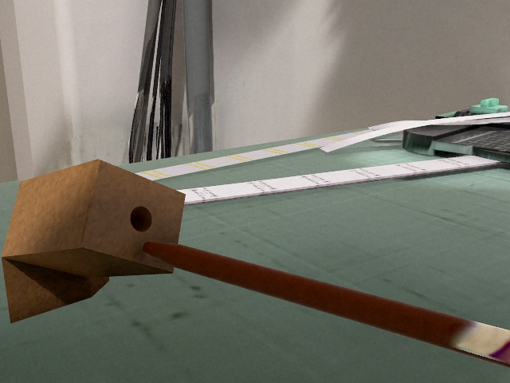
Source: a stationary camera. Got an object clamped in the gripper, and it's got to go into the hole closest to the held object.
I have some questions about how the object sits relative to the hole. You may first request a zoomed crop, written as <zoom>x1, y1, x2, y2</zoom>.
<zoom>100, 170, 230, 300</zoom>
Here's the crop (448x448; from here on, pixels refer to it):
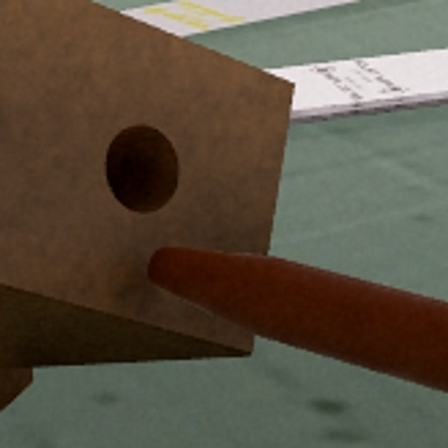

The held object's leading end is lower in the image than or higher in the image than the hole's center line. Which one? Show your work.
Leading end at x=163, y=266, hole at x=142, y=168
Gap along the axis ≈ 2.3 mm
Pushed straight in, it lands at x=146, y=268
Its miss has a component of 99.5 px down in the image
Scale that way ≈ 11.74 px/mm
Offset = 99.5 / 11.74 = 8.5 mm
So: lower

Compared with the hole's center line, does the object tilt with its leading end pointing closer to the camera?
yes

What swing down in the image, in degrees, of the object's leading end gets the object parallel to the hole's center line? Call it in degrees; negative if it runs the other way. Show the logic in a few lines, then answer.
Leading end at x=163, y=266
30 mm back along its center line: x=441, y=343
If it were straight, that would be at x=410, y=241
The difference has a component of 107.2 px down in the image
At about 13.38 px/mm, that's 107.2 / 13.38 = 8.0 mm
Its back end leans asin(8.0 / 30) = 15° that way, so its leading end points up in the image
So: 15

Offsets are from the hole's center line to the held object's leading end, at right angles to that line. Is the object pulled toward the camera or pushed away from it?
pulled

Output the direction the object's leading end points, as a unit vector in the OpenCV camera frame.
[-0.81, -0.14, 0.57]

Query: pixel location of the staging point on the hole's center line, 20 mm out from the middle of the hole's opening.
x=296, y=144

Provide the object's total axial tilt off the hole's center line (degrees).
17
